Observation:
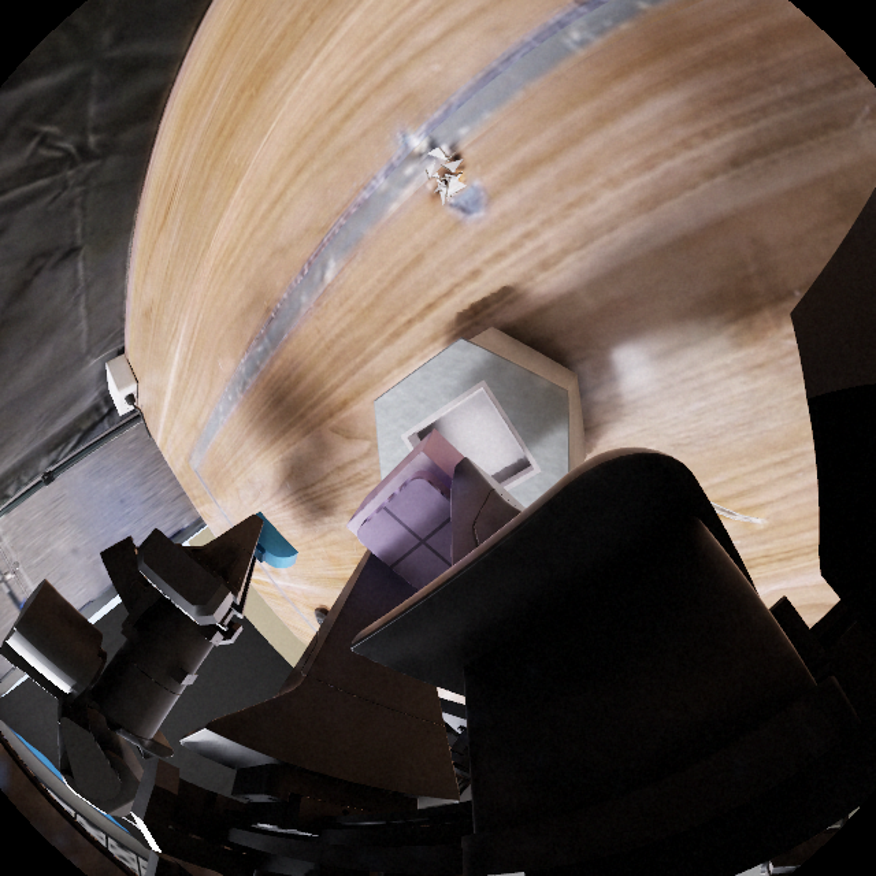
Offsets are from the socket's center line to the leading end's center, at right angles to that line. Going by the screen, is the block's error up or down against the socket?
The error is down on the screen.
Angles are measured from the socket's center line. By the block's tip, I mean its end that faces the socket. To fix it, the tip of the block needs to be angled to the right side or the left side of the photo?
It needs to be angled to the right side.
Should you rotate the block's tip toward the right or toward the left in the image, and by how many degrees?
Toward the right, 8°
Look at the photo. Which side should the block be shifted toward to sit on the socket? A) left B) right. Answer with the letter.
B
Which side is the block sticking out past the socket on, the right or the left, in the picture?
left
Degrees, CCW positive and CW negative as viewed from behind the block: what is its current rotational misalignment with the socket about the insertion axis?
11°
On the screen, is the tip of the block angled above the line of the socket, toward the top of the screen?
Yes
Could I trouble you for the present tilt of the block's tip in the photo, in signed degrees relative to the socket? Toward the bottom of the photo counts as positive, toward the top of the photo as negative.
-8°
